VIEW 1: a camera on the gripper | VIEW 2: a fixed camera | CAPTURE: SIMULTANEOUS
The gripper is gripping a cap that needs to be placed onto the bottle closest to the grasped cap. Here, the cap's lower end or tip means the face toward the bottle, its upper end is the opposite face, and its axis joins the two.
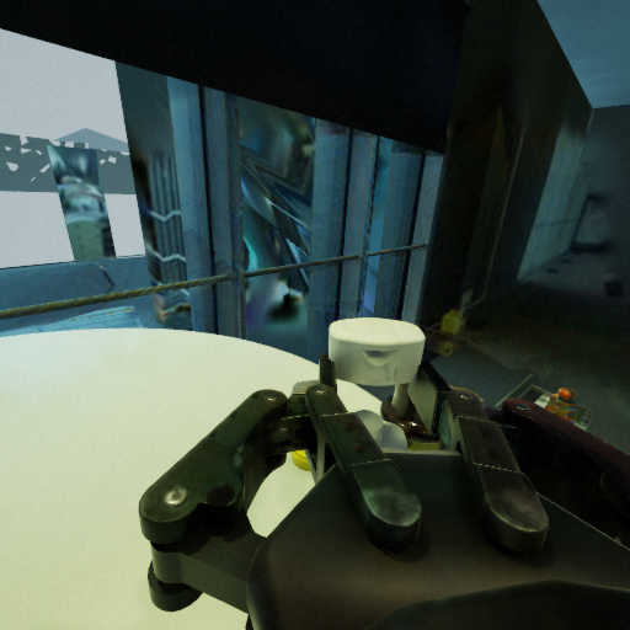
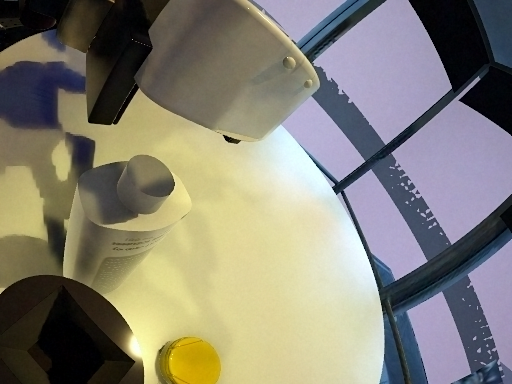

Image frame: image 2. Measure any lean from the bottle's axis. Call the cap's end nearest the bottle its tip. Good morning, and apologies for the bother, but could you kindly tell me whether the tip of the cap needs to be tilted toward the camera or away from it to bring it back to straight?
Away
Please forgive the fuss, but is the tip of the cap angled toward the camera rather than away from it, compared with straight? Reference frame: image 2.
Yes
